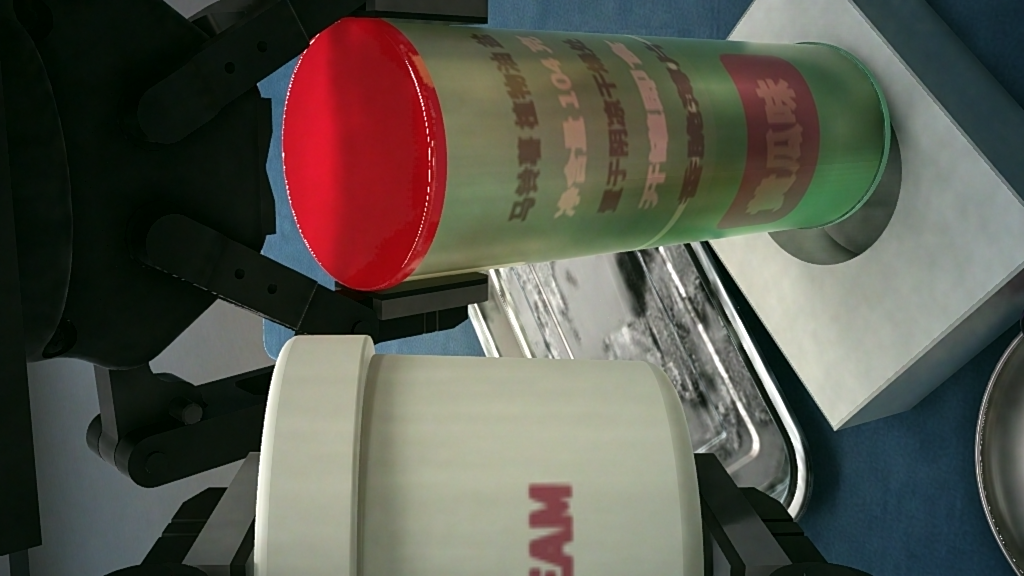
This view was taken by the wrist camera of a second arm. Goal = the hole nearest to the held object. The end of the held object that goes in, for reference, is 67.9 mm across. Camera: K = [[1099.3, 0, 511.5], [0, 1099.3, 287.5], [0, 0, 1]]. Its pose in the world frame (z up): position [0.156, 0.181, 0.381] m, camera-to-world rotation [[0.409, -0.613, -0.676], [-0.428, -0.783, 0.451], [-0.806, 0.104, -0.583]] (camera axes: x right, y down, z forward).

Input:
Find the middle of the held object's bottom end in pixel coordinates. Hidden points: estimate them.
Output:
(806, 136)
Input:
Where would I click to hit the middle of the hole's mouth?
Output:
(820, 172)
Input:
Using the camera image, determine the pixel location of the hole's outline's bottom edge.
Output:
(822, 265)
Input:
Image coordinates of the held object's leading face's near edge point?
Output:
(891, 130)
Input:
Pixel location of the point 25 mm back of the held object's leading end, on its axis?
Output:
(765, 138)
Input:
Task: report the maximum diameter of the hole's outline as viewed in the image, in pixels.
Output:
188
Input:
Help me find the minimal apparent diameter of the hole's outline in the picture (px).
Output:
152
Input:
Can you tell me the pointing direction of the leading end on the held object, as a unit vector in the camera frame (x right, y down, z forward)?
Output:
[0.75, -0.11, 0.65]
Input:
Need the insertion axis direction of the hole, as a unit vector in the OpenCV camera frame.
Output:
[0.81, -0.10, 0.58]
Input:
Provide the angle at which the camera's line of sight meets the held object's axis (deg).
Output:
34
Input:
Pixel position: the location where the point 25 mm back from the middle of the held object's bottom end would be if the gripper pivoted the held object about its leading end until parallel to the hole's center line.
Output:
(760, 138)
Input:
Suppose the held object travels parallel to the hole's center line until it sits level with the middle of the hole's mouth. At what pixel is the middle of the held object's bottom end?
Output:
(813, 136)
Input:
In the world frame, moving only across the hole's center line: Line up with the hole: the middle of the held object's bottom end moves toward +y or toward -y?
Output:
-y
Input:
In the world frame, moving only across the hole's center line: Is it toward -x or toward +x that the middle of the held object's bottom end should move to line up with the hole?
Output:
-x
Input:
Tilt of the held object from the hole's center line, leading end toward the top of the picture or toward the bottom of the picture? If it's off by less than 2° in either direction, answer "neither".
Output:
neither
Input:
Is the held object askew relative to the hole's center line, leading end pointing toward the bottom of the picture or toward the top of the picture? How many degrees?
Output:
0°
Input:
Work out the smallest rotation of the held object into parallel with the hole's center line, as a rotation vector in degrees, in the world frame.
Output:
[-4, -4, 0]
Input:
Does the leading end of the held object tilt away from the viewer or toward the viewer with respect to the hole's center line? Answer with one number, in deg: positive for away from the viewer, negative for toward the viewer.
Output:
+5
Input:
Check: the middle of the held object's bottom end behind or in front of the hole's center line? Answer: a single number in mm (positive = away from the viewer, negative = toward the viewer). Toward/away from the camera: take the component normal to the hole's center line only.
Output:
+2.9
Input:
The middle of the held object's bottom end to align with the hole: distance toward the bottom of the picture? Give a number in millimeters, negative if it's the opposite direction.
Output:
+13.3
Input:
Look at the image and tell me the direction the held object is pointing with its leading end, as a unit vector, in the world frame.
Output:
[-0.06, 0.06, -1.00]
